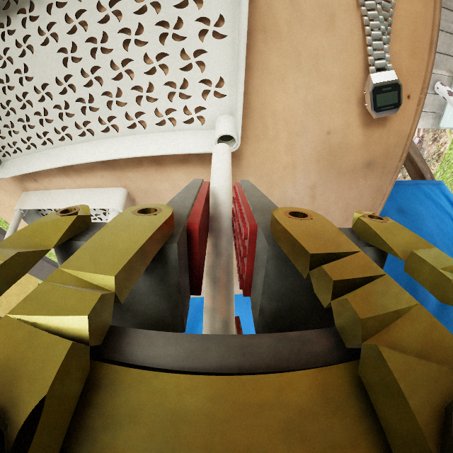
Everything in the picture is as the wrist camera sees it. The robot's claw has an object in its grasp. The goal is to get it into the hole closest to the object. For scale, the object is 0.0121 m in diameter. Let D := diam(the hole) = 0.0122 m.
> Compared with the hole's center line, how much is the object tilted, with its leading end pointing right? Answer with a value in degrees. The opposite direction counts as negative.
1

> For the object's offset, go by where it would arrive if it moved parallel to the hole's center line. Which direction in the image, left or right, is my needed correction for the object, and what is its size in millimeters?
Right, 3 mm

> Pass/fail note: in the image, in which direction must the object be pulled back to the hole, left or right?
Right

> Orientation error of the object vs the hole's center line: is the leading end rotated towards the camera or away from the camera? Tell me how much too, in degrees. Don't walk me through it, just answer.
5° away

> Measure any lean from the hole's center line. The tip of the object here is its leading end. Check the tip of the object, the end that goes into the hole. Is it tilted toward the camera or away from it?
Away from it
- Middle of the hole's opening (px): (226, 142)
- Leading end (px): (221, 150)
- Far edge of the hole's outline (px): (226, 149)
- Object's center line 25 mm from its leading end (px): (221, 174)
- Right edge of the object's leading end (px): (231, 150)
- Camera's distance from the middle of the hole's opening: 16.1 cm
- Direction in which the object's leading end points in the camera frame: [0.00, -0.81, 0.59]
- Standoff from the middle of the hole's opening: 9 mm
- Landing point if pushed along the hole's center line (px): (221, 142)
